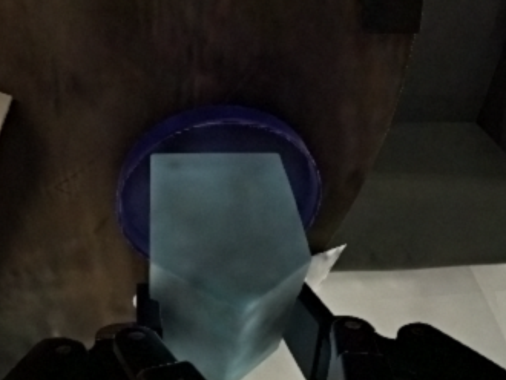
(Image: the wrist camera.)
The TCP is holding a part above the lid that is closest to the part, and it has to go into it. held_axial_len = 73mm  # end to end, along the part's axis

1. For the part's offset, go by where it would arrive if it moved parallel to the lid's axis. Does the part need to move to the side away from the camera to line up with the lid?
Yes
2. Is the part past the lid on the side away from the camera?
No
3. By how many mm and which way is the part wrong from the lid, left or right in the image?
4 mm left
